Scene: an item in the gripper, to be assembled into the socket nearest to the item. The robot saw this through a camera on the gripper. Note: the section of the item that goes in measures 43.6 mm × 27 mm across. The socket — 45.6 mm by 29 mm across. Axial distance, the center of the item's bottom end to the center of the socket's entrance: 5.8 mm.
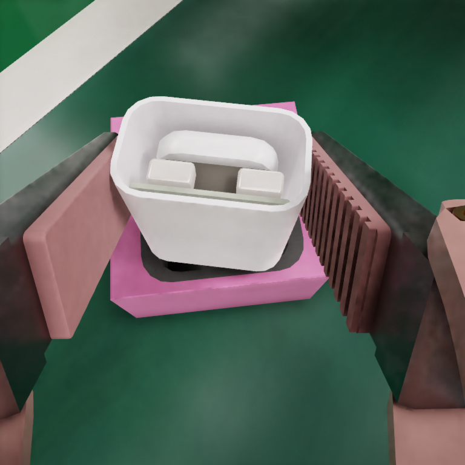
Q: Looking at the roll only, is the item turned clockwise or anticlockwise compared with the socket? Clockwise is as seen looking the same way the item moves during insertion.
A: clockwise
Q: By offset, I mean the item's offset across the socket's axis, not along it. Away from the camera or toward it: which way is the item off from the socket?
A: toward
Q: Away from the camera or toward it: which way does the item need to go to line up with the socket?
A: away
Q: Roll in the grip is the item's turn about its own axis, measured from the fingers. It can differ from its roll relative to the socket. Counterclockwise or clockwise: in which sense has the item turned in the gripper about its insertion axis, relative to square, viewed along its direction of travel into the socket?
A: Clockwise
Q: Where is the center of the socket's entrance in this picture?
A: [220, 227]
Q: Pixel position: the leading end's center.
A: [217, 230]
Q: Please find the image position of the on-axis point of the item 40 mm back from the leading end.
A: [214, 163]
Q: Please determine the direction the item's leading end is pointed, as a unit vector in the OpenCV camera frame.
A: [-0.02, 0.39, 0.92]
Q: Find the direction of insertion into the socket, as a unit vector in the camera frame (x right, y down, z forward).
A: [0.00, 0.36, 0.93]
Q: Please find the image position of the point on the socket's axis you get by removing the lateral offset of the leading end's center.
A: [220, 220]
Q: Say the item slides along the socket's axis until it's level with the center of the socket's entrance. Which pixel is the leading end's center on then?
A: [218, 236]
